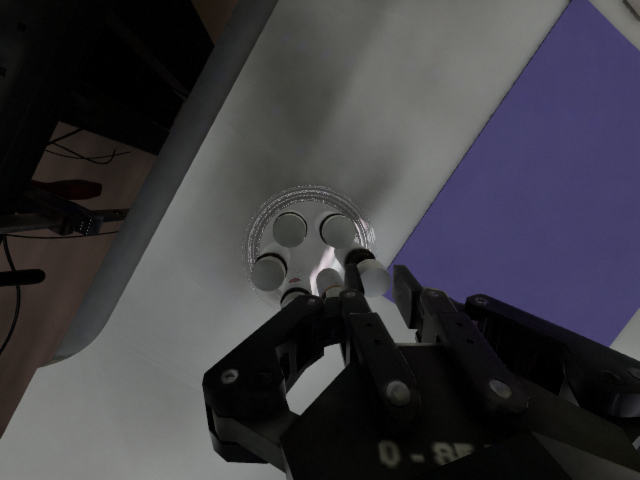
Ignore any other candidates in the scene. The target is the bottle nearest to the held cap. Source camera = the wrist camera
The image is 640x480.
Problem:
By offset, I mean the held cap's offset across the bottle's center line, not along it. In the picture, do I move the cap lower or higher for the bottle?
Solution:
Move it higher in the picture.

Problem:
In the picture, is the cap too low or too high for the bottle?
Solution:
It's too low in the picture.

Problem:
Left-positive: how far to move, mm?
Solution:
1.3 mm

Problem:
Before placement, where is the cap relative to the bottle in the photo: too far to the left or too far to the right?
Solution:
It's too far to the right.

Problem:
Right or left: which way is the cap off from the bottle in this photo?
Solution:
It's off to the right.

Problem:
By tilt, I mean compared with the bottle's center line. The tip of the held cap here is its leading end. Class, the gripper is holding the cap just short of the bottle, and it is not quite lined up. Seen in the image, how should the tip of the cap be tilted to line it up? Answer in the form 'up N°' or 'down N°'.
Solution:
down 13°

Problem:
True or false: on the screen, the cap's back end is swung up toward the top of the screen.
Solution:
False
